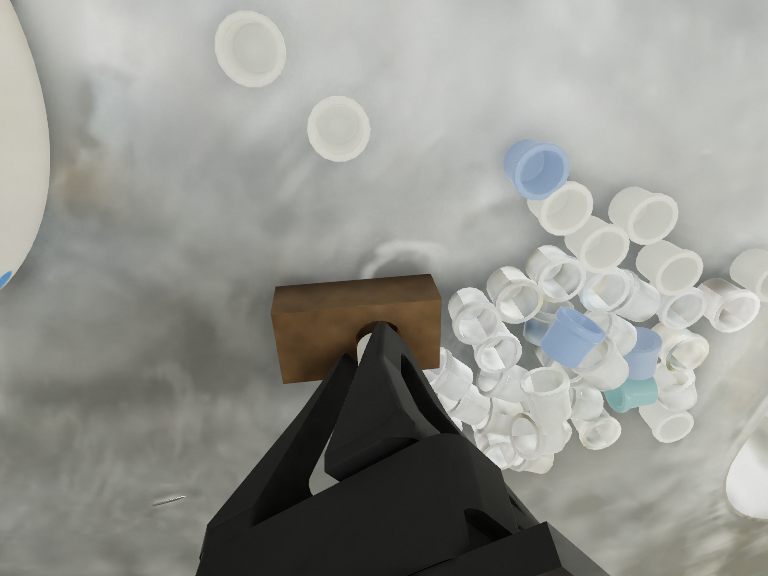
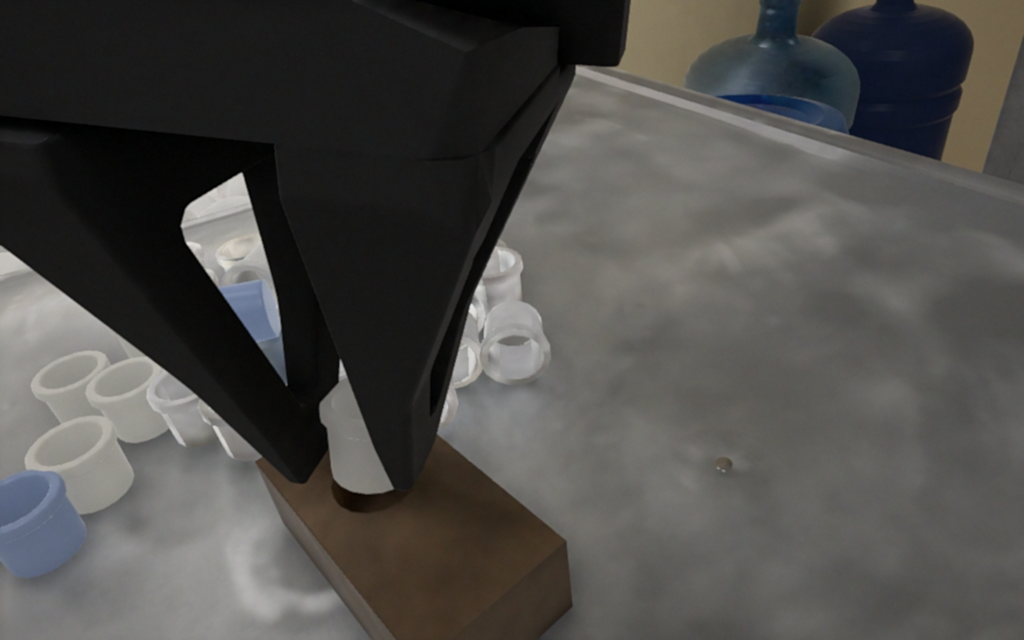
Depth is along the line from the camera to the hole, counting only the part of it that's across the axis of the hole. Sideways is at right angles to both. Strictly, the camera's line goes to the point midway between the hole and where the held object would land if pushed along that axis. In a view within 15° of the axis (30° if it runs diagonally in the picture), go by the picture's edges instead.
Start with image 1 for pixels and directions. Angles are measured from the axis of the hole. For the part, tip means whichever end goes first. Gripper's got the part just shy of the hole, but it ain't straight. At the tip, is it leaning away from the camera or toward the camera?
Toward
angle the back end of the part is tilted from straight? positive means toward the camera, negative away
-13°
